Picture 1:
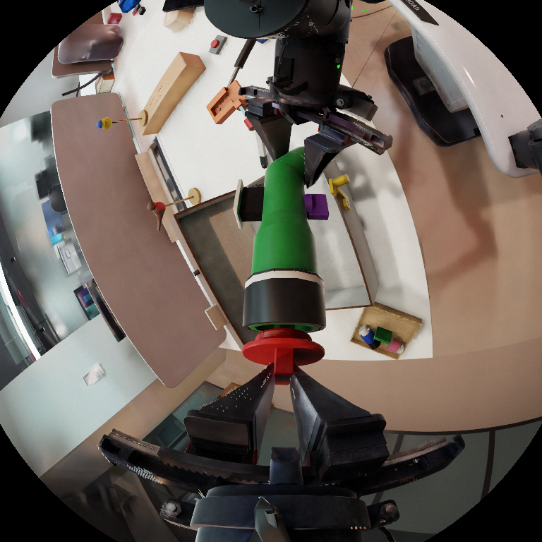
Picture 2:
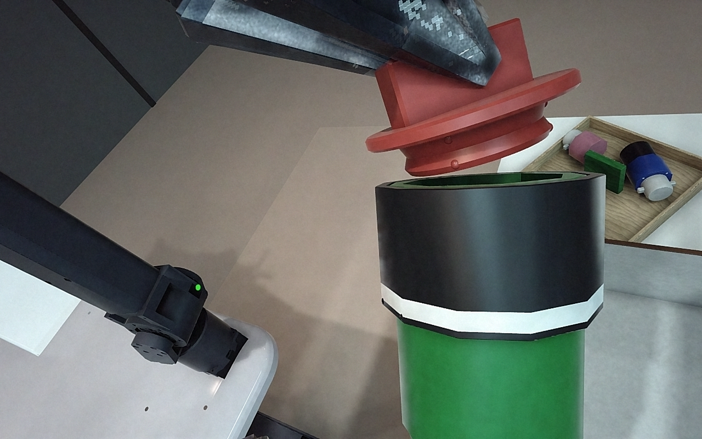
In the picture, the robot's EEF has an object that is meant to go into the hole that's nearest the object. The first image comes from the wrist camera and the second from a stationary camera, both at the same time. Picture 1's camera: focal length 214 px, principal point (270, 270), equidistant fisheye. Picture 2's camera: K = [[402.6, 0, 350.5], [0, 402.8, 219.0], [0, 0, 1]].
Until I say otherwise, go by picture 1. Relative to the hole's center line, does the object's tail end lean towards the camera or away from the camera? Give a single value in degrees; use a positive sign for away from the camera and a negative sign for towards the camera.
-15.9
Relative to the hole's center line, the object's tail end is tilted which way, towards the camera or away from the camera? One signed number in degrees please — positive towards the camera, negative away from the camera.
+15.9
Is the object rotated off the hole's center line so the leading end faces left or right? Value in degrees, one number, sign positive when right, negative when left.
+0.6
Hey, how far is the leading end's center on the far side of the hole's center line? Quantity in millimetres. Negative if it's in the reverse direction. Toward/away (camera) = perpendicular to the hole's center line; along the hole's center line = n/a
-1.9
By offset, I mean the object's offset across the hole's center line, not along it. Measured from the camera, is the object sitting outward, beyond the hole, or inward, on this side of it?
Inward
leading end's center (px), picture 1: (283, 339)
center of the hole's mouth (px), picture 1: (284, 329)
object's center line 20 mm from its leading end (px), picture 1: (282, 365)
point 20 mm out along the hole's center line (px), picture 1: (283, 355)
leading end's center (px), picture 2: (475, 152)
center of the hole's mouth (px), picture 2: (481, 178)
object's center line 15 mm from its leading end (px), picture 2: (461, 101)
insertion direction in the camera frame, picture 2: [0.07, 0.99, 0.14]
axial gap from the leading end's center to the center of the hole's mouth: 7.6 mm
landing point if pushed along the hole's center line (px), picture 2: (475, 179)
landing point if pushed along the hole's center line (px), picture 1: (283, 328)
